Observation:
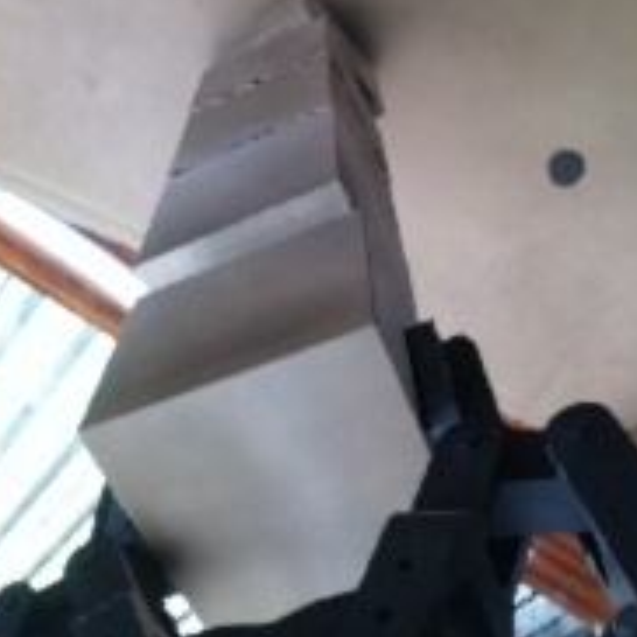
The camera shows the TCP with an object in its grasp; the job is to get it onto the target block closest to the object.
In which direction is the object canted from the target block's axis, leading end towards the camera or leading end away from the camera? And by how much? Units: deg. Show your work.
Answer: If it were straight, the object would be seen about 35° from end-on
It's seen about 29° from end-on
Its back end leans 35 - 29 = 6° towards the camera, so its leading end points away from the camera
Final answer: 6° away
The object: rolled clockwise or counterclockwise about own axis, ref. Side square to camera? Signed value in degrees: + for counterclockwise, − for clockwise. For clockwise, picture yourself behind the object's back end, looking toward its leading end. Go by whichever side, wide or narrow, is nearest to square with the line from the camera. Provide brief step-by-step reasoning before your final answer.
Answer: Across its leading end, its midline runs from (189, 396) to (409, 316)
Square to the camera, that would run from (177, 350) to (416, 364)
So it's rolled about 26° counterclockwise
Final answer: 26
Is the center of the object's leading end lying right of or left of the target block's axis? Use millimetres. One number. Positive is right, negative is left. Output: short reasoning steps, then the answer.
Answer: Leading end at (296, 357), target block at (283, 319)
Gap along the axis ≈ 18.0 mm
Pushed straight on, it lands at (297, 319)
Its miss has a component of 14.1 px right
Scale that way ≈ 3.81 px/mm
Offset = 14.1 / 3.81 = 3.7 mm
Final answer: 3.7
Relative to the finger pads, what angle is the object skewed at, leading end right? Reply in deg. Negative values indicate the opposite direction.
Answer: 0
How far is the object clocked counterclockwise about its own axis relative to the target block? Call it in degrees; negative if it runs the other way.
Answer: -1
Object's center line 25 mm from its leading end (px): (293, 412)
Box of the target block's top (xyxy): [129, 177, 428, 436]
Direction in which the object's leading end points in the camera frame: [0.09, -0.43, 0.90]
